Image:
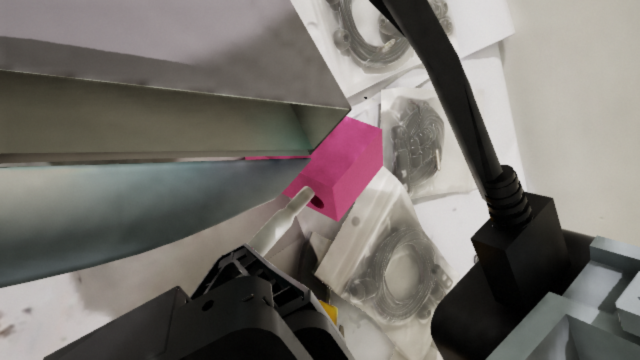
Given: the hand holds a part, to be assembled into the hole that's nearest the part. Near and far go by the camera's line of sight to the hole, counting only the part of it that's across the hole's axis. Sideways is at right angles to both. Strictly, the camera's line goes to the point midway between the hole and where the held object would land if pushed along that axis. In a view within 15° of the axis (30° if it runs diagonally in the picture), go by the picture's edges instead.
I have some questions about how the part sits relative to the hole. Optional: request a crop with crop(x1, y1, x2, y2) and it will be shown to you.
crop(250, 160, 350, 260)
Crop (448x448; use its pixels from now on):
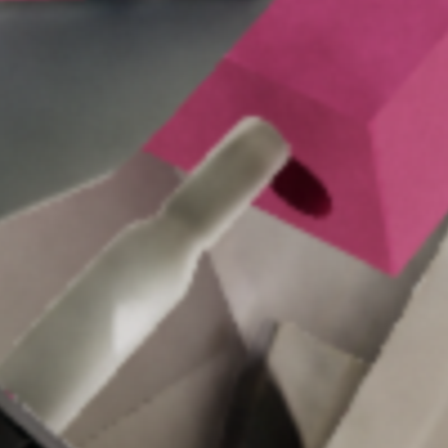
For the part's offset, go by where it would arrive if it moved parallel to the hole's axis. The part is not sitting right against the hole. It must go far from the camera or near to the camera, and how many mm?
Far from the camera, by 9.1 mm.
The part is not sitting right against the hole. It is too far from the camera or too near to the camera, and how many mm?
Too near to the camera, by 9.1 mm.
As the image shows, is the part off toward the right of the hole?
No
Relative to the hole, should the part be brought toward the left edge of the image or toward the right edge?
It should be brought toward the right edge.
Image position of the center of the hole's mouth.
(295, 185)
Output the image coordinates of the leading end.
(267, 137)
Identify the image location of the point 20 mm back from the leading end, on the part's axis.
(142, 273)
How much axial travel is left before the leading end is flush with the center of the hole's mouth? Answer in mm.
2.6 mm
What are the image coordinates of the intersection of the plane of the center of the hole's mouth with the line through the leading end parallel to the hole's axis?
(282, 120)
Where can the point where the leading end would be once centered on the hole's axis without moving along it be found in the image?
(281, 202)
